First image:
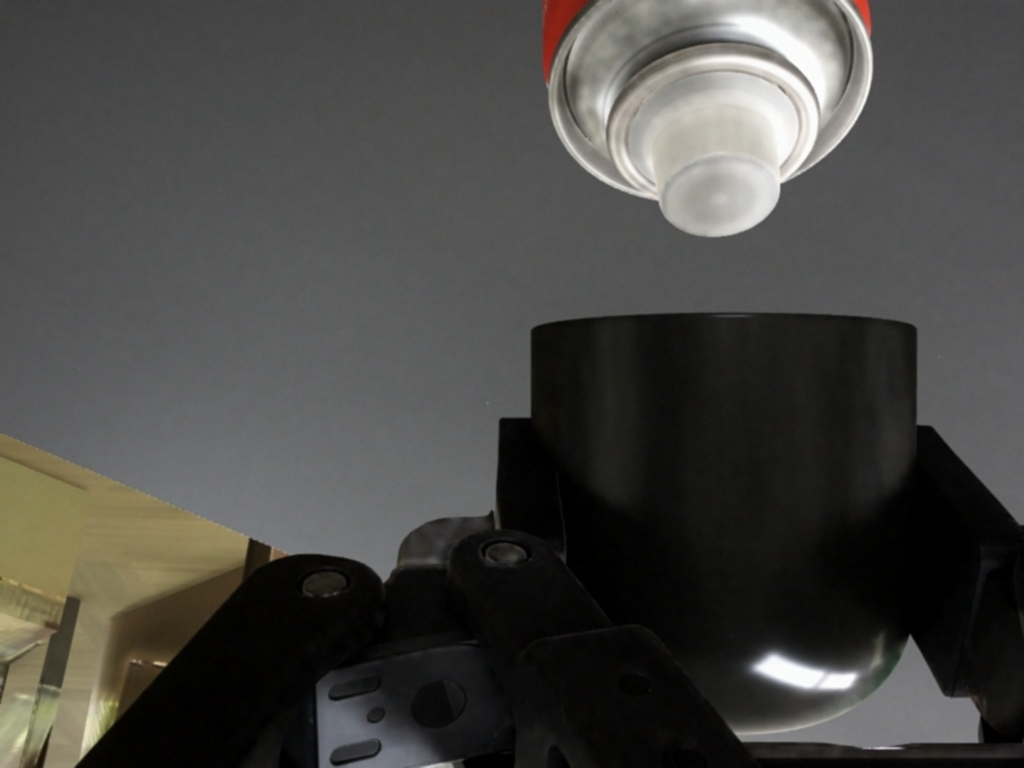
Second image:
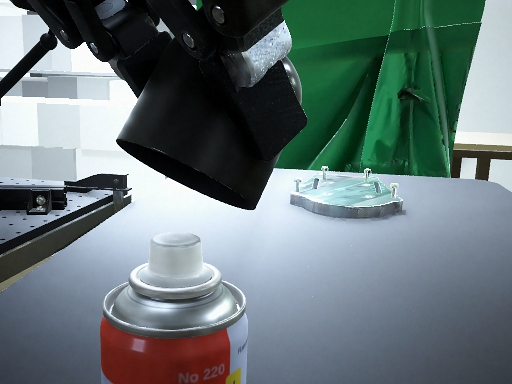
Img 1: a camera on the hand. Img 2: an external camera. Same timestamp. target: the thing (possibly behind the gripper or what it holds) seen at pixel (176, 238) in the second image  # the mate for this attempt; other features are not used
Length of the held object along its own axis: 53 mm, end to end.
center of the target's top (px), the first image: (719, 200)
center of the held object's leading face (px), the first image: (718, 331)
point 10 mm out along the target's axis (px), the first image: (725, 253)
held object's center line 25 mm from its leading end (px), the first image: (717, 512)
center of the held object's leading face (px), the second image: (185, 176)
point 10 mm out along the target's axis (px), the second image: (176, 210)
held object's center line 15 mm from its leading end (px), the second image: (205, 138)
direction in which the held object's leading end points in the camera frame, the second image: [-0.42, 0.89, -0.16]
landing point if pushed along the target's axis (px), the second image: (185, 237)
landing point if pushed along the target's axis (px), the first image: (706, 213)
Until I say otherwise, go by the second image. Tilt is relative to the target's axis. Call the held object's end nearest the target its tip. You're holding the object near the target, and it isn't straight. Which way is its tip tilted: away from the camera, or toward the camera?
toward
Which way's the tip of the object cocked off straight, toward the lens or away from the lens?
Toward
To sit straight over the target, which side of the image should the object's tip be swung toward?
Right
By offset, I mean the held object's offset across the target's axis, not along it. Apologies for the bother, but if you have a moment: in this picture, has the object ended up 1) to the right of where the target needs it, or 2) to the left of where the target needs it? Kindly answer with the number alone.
1
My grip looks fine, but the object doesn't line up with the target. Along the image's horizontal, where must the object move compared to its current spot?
To the left of it.
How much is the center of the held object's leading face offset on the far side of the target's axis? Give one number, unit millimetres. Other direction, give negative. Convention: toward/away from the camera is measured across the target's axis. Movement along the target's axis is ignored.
0.3
